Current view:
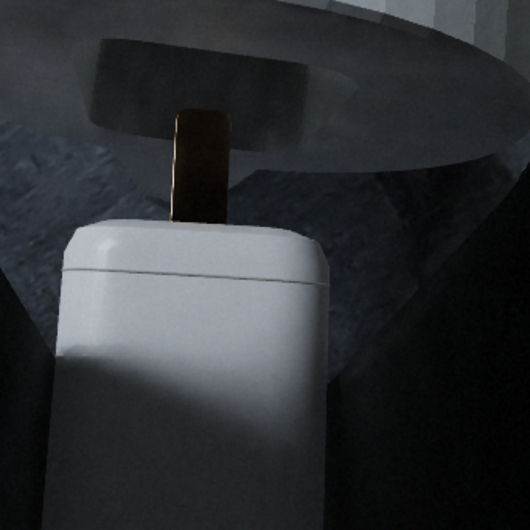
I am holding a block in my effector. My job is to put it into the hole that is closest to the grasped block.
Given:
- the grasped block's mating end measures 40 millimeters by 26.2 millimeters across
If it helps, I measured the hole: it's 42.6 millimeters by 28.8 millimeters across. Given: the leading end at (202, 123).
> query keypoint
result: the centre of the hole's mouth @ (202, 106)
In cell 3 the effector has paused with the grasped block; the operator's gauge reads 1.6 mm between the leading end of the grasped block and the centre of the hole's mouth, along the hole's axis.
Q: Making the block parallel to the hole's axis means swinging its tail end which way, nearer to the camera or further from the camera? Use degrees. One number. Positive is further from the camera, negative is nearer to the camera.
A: 0

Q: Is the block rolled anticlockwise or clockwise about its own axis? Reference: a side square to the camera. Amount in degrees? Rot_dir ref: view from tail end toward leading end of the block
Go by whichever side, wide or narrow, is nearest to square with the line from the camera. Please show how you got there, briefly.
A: Across its leading end, its midline runs from (176, 121) to (228, 124)
Square to the camera, that would run from (176, 122) to (228, 124)
So it's rolled about 0°
Answer: 0°

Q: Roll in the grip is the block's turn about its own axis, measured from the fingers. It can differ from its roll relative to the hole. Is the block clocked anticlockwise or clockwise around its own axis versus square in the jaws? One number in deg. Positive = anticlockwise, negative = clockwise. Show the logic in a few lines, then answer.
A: Across its leading end, its midline runs from (176, 121) to (228, 124)
Square in the fingers, that would run from (176, 121) to (228, 124)
So it's rolled about 0°
Answer: 0

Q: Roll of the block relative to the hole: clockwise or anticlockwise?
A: anticlockwise

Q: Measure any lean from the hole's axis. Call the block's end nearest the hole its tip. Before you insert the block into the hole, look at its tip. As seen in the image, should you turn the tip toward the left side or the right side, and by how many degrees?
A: The right side, 4 degrees

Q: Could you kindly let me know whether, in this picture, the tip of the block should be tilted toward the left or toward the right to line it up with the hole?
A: The tip should be tilted toward the right.

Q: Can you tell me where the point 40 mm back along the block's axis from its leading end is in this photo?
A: (183, 477)

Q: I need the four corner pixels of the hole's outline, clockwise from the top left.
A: (65, 30), (372, 73), (292, 157), (90, 129)

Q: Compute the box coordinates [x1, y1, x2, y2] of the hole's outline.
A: [65, 30, 372, 157]

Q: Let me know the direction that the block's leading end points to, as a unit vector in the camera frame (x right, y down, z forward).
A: [0.06, -0.98, 0.19]

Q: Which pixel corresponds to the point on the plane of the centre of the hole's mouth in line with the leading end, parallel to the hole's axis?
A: (204, 110)

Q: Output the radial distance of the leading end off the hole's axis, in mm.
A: 1.6 mm
